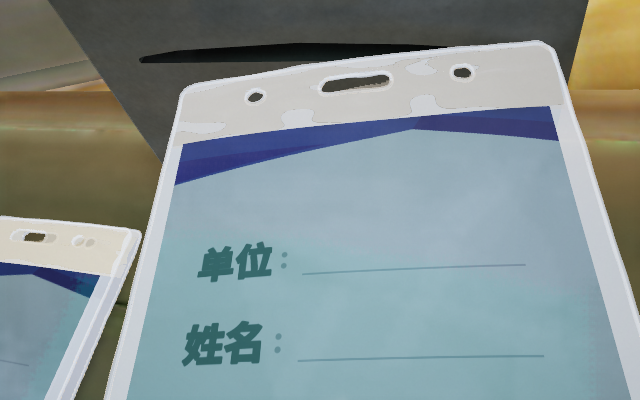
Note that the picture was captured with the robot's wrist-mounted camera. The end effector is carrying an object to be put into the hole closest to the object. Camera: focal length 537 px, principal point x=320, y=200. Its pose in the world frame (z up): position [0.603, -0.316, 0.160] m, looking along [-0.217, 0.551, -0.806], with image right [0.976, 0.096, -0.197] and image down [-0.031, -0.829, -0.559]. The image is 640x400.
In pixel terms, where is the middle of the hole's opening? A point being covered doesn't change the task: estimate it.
x=289, y=52

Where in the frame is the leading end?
x=355, y=61

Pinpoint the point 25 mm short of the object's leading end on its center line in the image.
x=356, y=160

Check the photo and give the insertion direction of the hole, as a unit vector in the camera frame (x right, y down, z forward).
[0.19, -0.83, 0.53]

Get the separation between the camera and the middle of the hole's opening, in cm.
12.1 cm

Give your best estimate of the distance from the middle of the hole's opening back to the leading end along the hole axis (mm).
6 mm

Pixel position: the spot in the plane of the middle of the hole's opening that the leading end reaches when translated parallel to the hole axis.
x=359, y=42

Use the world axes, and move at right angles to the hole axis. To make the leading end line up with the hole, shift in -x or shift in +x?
-x

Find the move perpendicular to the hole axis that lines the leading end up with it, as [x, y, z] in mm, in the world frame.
[-15.9, 1.6, -2.0]

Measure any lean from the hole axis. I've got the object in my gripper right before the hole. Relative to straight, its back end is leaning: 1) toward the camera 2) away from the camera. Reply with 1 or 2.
1

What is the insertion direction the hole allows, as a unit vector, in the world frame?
[0.10, 0.99, 0.00]

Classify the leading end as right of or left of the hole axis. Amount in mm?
right, 14 mm

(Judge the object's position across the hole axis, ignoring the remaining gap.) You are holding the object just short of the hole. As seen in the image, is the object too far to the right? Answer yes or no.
Yes

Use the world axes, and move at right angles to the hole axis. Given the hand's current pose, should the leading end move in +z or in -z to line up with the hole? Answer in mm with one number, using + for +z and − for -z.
-2

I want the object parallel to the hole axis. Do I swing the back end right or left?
left

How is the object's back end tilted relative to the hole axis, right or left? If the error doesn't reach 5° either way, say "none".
right

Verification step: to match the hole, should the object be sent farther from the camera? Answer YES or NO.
YES

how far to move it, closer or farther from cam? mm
farther, 8 mm
